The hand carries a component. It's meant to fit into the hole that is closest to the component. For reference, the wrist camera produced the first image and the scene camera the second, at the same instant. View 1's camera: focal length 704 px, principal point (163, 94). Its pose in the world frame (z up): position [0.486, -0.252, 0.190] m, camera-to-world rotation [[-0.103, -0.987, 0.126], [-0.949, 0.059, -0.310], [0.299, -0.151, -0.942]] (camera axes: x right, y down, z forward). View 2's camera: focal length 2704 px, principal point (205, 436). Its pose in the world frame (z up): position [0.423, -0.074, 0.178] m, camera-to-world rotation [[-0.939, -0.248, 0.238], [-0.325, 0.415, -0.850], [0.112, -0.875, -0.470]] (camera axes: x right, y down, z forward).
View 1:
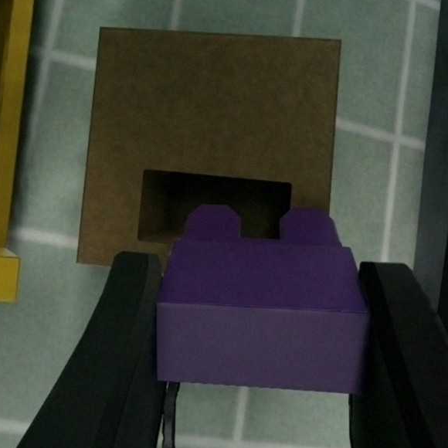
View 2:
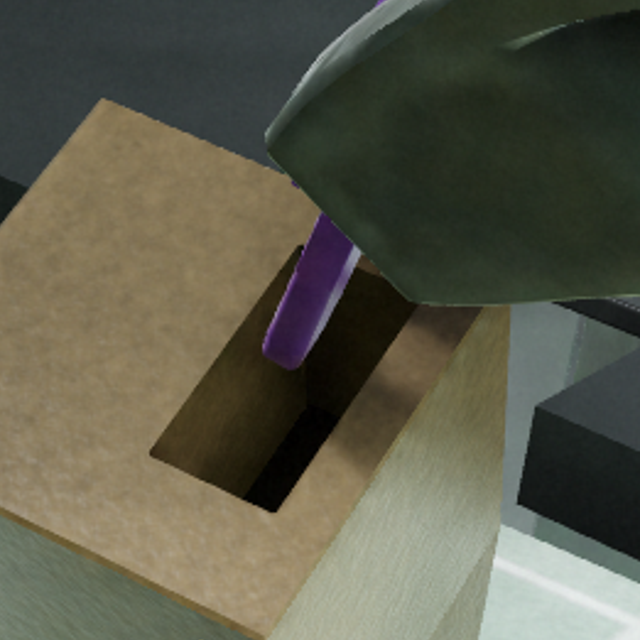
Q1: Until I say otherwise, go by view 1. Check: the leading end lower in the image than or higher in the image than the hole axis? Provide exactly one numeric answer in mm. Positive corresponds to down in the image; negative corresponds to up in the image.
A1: 0.2
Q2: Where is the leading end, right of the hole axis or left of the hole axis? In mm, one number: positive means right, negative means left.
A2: 9.3
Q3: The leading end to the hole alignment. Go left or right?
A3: left
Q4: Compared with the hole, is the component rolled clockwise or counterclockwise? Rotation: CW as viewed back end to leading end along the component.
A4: counterclockwise
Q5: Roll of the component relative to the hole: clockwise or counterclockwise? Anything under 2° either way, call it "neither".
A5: counterclockwise
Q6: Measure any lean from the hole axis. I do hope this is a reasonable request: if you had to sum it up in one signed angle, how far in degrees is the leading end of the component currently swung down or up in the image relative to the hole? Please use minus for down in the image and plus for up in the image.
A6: +16°
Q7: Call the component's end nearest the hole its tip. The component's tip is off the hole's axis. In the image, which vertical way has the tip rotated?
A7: Up
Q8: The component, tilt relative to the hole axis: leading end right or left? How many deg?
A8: 4° left
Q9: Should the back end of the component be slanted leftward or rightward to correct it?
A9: It should be slanted leftward.
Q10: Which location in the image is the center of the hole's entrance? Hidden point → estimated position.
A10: (213, 212)
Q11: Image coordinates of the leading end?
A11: (260, 215)
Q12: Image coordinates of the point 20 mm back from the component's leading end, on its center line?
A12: (260, 258)
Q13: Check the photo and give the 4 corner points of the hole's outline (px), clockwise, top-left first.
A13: (143, 168), (292, 182), (286, 258), (136, 240)
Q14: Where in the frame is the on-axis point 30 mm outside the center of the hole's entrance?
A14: (186, 223)
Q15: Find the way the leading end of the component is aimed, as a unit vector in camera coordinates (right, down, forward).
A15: [0.13, -0.18, 0.98]
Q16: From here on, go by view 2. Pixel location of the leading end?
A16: (328, 284)
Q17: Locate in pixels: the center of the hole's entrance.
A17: (287, 374)
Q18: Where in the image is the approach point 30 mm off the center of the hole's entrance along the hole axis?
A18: (274, 175)
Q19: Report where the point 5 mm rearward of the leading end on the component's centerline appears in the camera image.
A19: (341, 256)
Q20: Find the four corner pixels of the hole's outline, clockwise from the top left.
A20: (299, 242), (424, 296), (274, 515), (146, 454)
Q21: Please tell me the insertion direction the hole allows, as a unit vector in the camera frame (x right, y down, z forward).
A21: [0.06, 0.56, 0.83]
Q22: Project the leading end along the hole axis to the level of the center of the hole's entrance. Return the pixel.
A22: (329, 304)
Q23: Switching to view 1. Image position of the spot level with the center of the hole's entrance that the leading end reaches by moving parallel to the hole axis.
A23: (261, 214)
